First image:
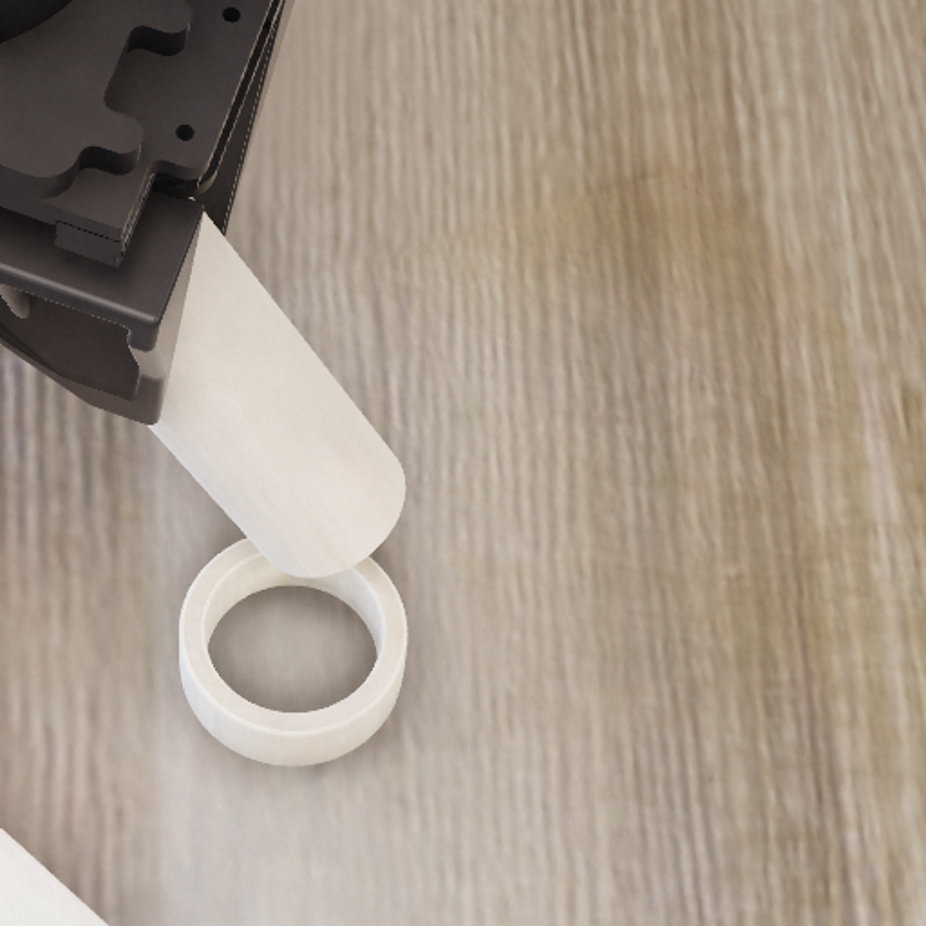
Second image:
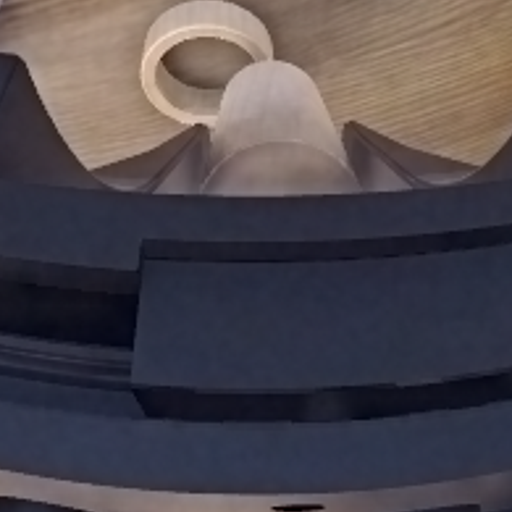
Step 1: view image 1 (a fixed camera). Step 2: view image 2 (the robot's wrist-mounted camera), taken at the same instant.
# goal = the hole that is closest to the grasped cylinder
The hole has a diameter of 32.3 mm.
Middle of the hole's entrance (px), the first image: [293, 628]
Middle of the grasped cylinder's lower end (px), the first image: [331, 507]
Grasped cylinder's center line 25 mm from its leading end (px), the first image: [269, 433]
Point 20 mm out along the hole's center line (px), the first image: [296, 580]
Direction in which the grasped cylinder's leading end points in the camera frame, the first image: [0.40, 0.53, 0.75]
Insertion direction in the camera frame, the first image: [-0.08, 0.49, 0.87]
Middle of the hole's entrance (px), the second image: [207, 79]
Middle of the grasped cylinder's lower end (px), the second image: [271, 108]
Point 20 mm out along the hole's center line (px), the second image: [206, 121]
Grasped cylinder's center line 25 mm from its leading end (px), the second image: [273, 129]
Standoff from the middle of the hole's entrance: 14 mm
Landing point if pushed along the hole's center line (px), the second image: [269, 80]
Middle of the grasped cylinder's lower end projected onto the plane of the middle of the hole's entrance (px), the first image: [328, 541]

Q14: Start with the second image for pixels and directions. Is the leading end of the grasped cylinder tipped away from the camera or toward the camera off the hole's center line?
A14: Away

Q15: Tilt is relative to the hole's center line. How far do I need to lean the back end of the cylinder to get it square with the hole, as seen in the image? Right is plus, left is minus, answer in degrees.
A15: 2°

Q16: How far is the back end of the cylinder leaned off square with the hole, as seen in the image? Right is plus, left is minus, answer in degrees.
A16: -2°

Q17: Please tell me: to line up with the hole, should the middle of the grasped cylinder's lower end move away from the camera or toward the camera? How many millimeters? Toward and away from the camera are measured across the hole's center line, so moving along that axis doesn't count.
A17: 1 mm toward

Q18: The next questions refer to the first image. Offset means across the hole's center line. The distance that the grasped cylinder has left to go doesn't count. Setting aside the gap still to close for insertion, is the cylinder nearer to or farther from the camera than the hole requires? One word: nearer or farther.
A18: farther

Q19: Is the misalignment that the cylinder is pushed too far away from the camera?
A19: Yes
